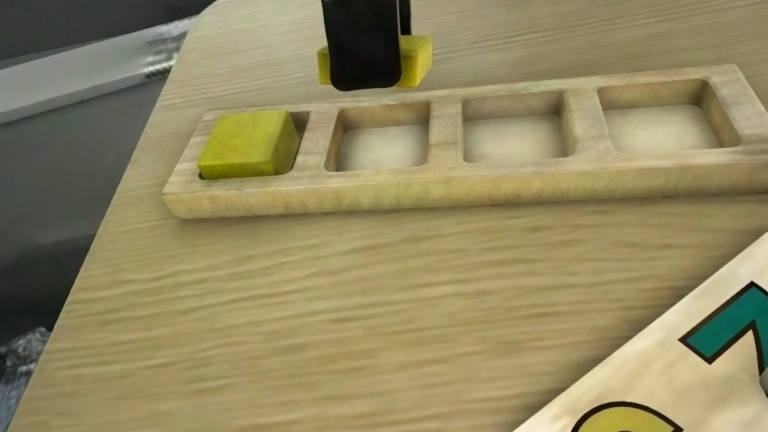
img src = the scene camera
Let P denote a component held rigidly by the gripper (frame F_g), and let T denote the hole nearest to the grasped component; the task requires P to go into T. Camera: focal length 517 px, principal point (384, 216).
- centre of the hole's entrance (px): (379, 134)
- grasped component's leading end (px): (378, 75)
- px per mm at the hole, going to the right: 2.6
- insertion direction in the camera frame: [0.17, 0.67, 0.72]
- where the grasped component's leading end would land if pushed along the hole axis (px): (391, 141)
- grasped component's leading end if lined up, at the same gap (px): (364, 69)
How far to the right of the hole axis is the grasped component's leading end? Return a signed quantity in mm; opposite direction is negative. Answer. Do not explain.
+4
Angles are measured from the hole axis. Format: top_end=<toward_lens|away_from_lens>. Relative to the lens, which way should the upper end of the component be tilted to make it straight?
top_end=toward_lens
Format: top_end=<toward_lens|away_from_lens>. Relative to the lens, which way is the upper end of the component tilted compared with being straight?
top_end=away_from_lens
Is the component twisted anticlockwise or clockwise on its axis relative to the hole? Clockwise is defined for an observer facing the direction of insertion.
clockwise
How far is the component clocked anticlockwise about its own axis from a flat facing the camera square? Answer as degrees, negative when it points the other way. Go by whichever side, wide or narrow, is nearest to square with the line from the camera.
-14
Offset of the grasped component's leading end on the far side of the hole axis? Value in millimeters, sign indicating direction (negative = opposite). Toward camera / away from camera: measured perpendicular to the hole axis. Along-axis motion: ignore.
-6
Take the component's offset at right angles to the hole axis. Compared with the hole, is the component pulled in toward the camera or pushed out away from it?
Pulled in
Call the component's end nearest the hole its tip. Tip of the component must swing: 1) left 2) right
2
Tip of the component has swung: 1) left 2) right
1
